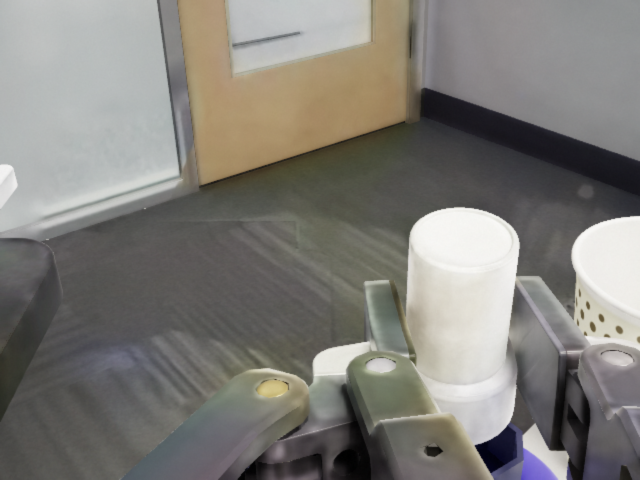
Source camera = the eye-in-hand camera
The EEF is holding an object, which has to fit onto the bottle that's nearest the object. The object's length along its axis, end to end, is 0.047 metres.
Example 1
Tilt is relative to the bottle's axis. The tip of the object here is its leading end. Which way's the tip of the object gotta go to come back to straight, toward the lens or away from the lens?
Toward

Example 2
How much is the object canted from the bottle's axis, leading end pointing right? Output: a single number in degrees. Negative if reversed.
-1

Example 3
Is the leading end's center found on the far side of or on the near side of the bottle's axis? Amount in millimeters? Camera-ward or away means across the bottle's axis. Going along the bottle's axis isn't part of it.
8.0 mm to the far side
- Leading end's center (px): (450, 398)
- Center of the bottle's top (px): (473, 439)
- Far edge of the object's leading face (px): (455, 354)
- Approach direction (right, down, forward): [0.03, 0.87, 0.49]
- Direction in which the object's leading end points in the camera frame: [0.04, 0.80, 0.59]
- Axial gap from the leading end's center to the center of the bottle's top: 4.3 mm
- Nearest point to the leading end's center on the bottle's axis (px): (475, 425)
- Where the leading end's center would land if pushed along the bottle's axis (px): (449, 412)
